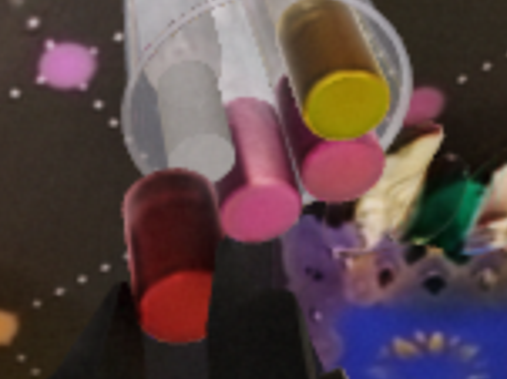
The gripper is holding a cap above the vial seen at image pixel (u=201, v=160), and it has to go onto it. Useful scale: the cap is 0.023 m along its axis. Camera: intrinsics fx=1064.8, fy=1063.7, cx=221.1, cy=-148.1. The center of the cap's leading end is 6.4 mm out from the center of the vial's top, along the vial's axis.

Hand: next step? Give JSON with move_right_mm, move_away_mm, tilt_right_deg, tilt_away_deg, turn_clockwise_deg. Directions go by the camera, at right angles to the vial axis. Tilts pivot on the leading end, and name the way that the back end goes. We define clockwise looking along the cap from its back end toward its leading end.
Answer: {"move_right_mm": 7.1, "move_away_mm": -2.2, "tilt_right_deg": -1, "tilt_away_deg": 0, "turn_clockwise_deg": 0}
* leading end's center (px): (169, 202)
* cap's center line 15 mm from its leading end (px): (181, 269)
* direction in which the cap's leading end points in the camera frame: [-0.17, -0.46, 0.87]
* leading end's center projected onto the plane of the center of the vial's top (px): (165, 176)
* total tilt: 1 deg
